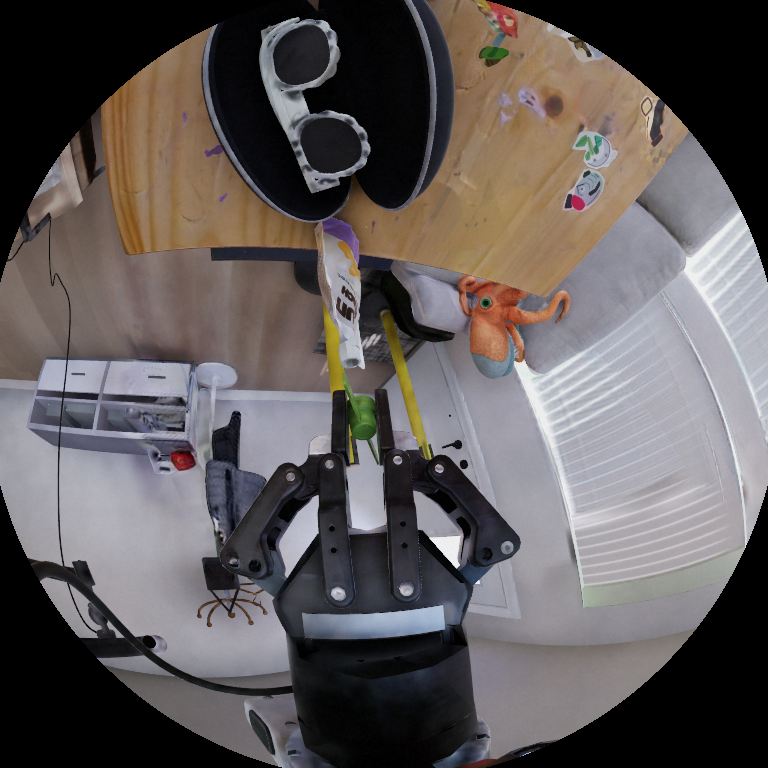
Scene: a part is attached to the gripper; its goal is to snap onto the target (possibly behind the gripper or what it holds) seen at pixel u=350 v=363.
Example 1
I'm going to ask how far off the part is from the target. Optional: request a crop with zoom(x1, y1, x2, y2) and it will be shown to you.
zoom(300, 320, 440, 460)
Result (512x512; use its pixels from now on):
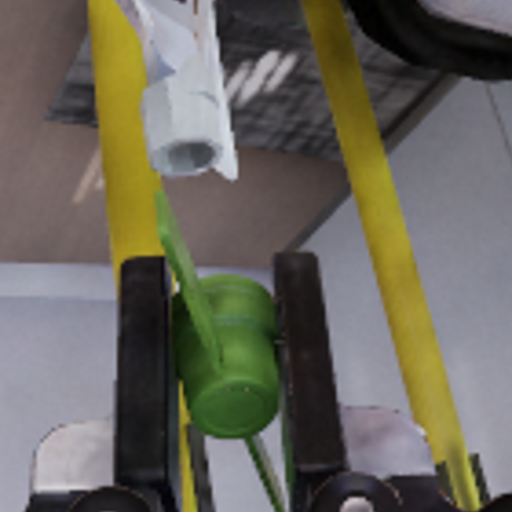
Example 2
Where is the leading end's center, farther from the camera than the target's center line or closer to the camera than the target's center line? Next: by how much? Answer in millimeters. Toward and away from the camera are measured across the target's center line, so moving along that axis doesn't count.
4.7 mm farther
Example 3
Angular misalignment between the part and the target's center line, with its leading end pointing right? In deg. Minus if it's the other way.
1
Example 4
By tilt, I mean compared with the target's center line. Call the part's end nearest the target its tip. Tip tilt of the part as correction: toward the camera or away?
As correction, the tip should be tilted 25° toward the camera.
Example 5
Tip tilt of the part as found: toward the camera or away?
As found, the tip is tilted 25° away from the camera.
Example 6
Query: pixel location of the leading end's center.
[219, 317]
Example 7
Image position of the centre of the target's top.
[186, 157]
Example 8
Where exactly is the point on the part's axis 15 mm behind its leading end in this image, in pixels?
[231, 387]
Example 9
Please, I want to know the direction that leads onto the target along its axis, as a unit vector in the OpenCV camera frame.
[-0.21, -0.88, 0.43]
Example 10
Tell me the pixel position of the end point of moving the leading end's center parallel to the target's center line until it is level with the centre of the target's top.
[192, 171]
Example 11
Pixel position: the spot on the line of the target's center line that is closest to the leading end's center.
[213, 306]
